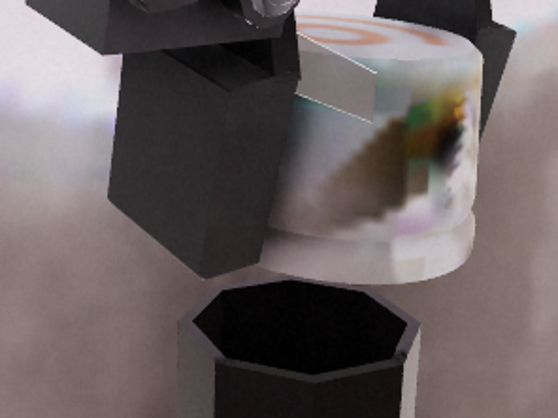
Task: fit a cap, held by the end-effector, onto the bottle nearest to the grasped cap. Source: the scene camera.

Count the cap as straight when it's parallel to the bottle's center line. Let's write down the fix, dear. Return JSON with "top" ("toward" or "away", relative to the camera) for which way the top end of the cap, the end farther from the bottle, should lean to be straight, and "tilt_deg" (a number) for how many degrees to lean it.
{"top": "away", "tilt_deg": 2}
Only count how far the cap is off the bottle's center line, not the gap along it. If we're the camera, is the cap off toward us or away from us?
away from us
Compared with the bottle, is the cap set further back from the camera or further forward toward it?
Further back
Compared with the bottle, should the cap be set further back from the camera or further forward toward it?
Further forward
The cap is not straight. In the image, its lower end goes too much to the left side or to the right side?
left
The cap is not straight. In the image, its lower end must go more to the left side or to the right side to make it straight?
right
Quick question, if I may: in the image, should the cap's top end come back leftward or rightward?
It should come back 2° leftward.
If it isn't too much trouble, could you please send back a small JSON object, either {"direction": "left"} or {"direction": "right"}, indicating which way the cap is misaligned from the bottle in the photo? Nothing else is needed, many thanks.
{"direction": "right"}
